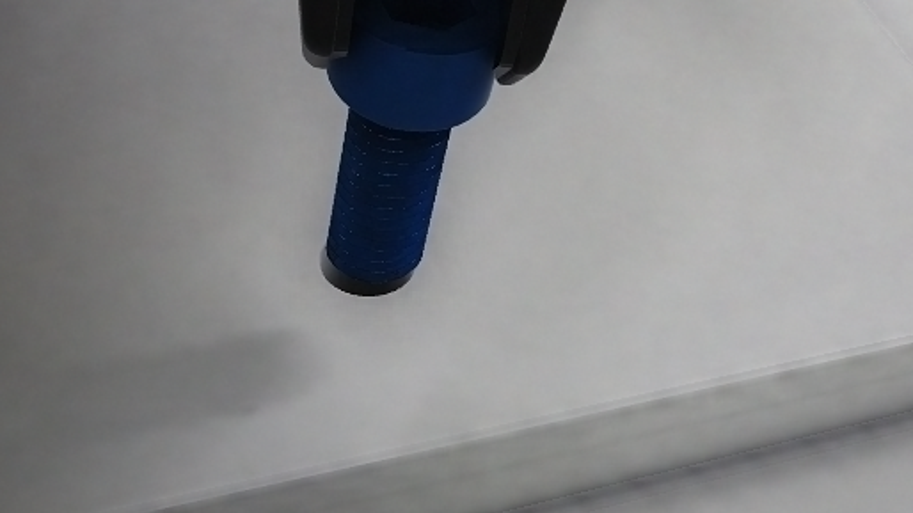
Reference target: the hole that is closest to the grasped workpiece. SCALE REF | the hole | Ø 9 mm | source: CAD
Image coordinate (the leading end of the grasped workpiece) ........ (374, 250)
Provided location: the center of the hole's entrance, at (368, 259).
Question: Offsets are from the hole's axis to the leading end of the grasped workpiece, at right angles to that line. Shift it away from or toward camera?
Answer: Away

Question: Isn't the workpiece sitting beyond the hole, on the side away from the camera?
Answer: No

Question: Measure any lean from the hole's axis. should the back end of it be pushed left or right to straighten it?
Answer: left

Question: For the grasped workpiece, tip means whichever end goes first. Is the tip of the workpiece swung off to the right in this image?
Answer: No.

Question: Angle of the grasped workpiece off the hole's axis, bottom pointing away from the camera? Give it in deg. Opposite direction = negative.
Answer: 1

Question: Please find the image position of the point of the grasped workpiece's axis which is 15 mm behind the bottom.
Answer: (402, 124)

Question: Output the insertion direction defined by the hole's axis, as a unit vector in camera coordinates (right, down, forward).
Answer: [-0.23, 0.78, 0.58]

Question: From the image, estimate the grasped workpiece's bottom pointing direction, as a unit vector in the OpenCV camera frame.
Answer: [-0.30, 0.76, 0.58]

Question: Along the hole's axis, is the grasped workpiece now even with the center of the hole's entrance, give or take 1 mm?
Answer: No

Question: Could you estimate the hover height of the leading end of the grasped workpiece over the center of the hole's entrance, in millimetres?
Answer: 12.2

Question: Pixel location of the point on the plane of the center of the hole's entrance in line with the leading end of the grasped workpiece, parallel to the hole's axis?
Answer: (363, 343)

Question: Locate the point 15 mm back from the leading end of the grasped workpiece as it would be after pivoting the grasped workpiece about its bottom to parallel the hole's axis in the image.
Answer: (388, 121)
